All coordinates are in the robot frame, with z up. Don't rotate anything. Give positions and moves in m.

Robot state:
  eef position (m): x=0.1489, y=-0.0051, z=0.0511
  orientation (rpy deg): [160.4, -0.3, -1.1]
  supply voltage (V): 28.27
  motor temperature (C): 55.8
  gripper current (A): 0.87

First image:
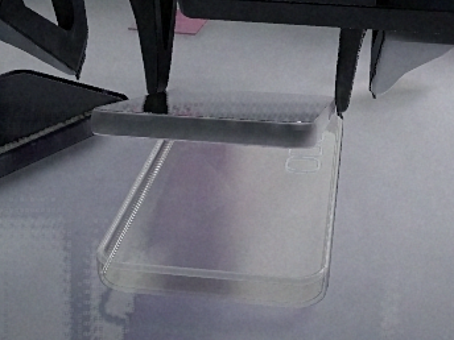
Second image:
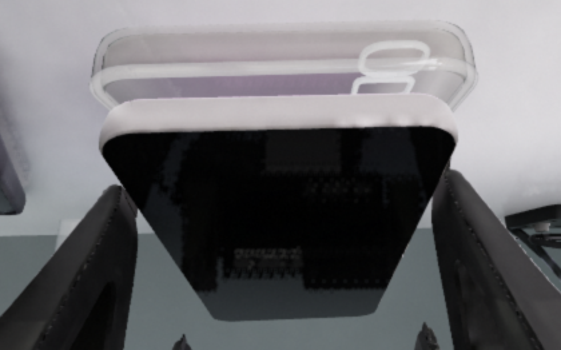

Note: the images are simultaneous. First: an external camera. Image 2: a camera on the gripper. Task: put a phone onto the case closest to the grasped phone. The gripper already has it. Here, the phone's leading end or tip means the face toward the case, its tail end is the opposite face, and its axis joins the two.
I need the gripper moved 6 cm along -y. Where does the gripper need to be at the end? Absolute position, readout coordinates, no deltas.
x=0.1489, y=-0.0651, z=0.0511
